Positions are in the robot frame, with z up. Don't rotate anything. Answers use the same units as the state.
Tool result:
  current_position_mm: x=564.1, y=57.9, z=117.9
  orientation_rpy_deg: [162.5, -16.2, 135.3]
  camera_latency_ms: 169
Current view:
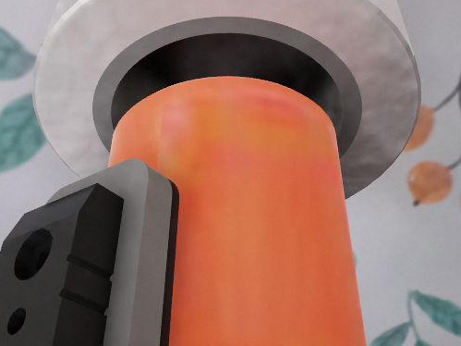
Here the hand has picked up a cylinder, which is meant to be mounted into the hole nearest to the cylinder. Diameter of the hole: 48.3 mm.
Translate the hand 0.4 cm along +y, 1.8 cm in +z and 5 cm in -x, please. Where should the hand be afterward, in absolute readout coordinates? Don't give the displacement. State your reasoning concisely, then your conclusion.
Now at x=564.1, y=57.9, z=117.9
Move by x=-50.0, y=4.0, z=18.0
x: 564.1 - 50.0 = 514.1
y: 57.9 + 4.0 = 61.9
z: 117.9 + 18.0 = 135.9
=> x=514.1, y=61.9, z=135.9
